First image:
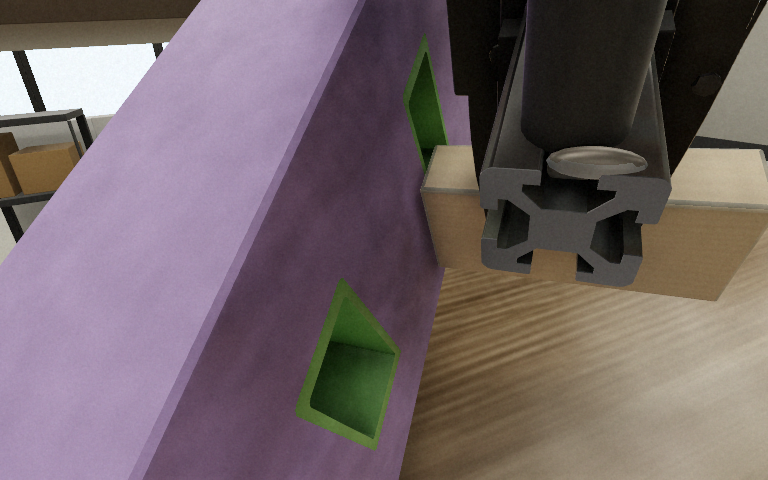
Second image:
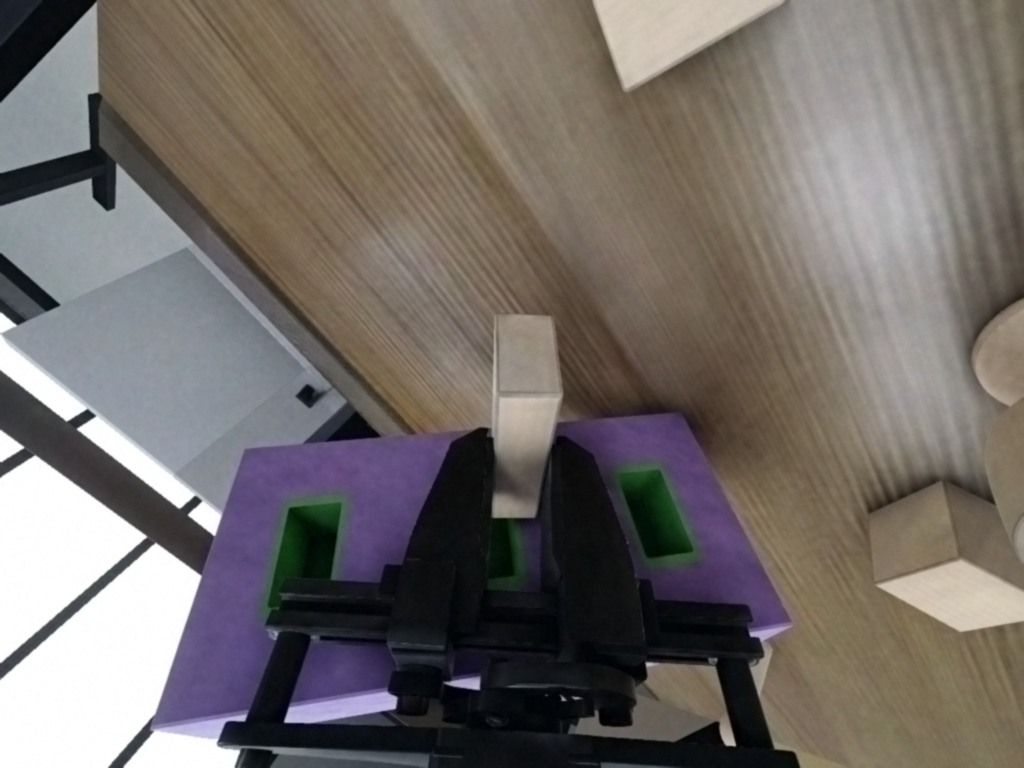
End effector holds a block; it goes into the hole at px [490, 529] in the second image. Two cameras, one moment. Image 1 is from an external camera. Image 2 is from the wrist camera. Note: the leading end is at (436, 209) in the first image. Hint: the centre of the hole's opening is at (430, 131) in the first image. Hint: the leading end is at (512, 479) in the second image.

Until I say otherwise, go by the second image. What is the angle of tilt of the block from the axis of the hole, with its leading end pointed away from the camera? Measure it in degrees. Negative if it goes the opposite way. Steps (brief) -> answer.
Leading end at (512, 479)
50 mm back along its center line: (523, 380)
If it were straight, that would be at (522, 380)
The difference has a component of 0.0 px closer to the camera
At about 2.77 px/mm, that's 0.0 / 2.77 = 0.0 mm
Its rear end leans asin(0.0 / 50) = 0° that way
So: 0
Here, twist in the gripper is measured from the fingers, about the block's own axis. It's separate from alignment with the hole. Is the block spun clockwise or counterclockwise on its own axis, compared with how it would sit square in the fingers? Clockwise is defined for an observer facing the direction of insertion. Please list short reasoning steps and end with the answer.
Across its leading end, its midline runs from (491, 479) to (534, 479)
Square in the fingers, that would run from (491, 478) to (534, 481)
So it's rolled about 4° counterclockwise
So: Counterclockwise
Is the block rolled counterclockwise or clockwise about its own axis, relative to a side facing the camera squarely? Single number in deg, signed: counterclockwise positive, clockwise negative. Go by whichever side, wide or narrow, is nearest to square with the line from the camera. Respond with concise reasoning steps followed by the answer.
Across its leading end, its midline runs from (491, 479) to (534, 479)
Square to the camera, that would run from (491, 477) to (534, 482)
So it's rolled about 7° counterclockwise
So: 7
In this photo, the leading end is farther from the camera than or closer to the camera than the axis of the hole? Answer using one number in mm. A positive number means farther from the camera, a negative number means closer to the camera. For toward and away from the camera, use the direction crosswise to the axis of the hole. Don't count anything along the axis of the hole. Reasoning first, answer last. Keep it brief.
The second image: leading end at (512, 479), hole at (490, 529)
The first image: leading end at (436, 209), hole at (430, 131)
Let g be the gap along the axis, d the offset away from the second image's camera, and s the offset to the right in the second image
s ≈ 6.4 mm
In the second image it looks 16.5 mm out along the axis: 0.41 g + 0.91 d - 0.05 s = 16.5
In the first image it looks 1.8 mm out along the axis: 0.96 g + 0.16 d - 0.23 s = 1.8
Solving: g = 0.4 mm, d = 18.3 mm
So: 18.3
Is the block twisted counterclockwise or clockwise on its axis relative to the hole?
Clockwise
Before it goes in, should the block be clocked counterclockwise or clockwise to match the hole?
counterclockwise
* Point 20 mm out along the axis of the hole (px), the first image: (523, 130)
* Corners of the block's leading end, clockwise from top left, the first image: (434, 142), (449, 223), (437, 267), (418, 190)
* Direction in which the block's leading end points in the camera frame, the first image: [-0.93, -0.10, 0.37]
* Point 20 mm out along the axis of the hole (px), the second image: (490, 499)
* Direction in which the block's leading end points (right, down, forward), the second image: [-0.06, 0.68, 0.73]
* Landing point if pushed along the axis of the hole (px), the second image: (512, 480)
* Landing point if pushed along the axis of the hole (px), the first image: (434, 209)
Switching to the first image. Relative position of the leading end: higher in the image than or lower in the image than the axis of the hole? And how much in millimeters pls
Lower, 18.1 mm
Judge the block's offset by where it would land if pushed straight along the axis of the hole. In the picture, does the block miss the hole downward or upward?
It misses downward in the picture.
